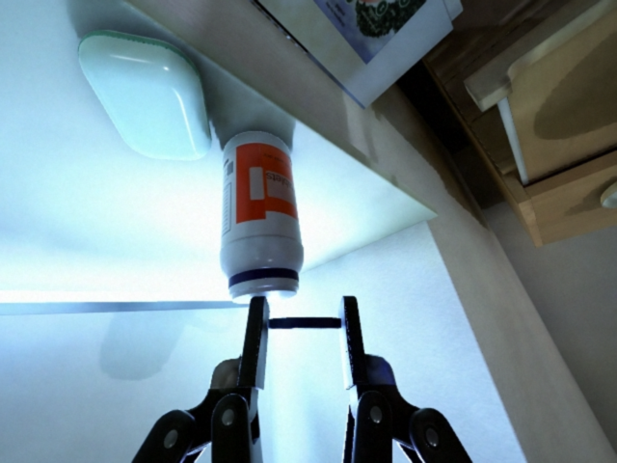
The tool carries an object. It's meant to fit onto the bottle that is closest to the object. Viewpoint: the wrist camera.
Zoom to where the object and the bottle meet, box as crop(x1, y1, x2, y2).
crop(200, 180, 430, 410)
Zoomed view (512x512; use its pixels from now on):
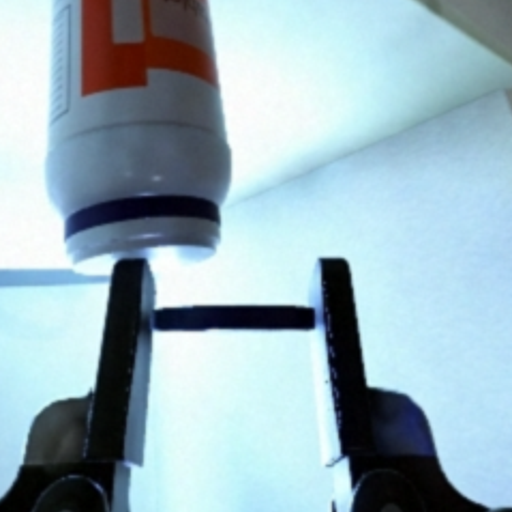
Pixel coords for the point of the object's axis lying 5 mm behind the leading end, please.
[235, 332]
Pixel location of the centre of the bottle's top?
[146, 262]
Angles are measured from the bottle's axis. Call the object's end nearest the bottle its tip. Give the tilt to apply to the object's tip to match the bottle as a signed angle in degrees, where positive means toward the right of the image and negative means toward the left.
-8°
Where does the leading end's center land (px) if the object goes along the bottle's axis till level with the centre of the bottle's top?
[228, 251]
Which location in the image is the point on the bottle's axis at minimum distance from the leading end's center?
[149, 322]
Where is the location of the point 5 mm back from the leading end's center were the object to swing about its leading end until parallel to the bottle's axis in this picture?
[238, 332]
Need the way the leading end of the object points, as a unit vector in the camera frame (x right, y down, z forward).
[0.00, -0.91, 0.42]
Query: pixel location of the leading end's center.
[235, 309]
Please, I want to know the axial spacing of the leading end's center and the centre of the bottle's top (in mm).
13.6 mm
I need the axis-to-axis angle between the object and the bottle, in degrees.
8°
